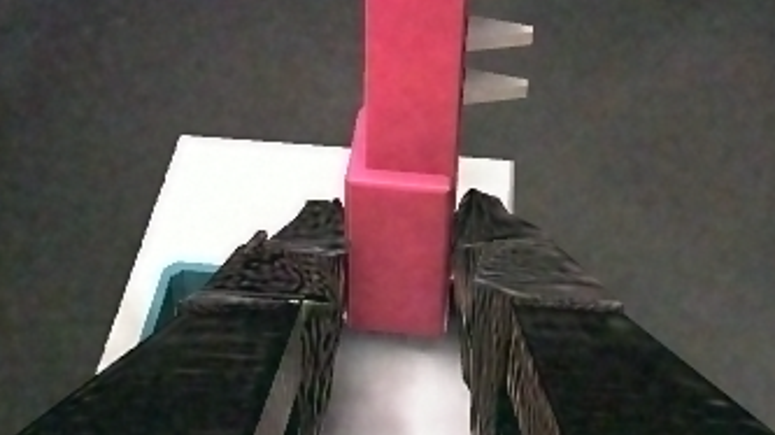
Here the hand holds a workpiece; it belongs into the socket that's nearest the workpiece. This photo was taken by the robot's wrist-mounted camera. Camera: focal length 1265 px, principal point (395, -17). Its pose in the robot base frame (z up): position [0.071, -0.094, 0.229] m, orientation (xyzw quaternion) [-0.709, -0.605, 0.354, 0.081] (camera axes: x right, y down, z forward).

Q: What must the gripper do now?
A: Move the workpiece 22 mm left and 2 mm to the near side. Then guide it straight in.
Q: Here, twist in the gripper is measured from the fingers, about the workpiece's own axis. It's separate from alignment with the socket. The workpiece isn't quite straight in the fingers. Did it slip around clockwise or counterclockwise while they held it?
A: It slipped around clockwise, 5 degrees.
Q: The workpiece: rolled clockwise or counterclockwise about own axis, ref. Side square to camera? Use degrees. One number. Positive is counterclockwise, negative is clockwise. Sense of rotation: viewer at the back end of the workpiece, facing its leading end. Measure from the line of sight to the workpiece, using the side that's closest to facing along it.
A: -5
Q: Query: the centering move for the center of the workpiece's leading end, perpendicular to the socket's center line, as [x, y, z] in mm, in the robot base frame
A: [3.2, -19.2, 10.4]
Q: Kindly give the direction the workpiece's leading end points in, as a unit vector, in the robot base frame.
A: [0.35, -0.40, -0.85]
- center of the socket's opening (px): (219, 328)
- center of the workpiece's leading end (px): (400, 294)
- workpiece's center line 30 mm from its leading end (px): (406, 100)
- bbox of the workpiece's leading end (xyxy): [343, 249, 453, 343]
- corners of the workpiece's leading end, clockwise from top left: (359, 249), (453, 257), (445, 343), (343, 333)
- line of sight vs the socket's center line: 41°
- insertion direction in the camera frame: [-0.02, 0.83, 0.56]
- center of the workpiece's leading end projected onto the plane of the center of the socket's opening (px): (399, 306)
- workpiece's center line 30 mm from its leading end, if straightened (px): (406, 103)
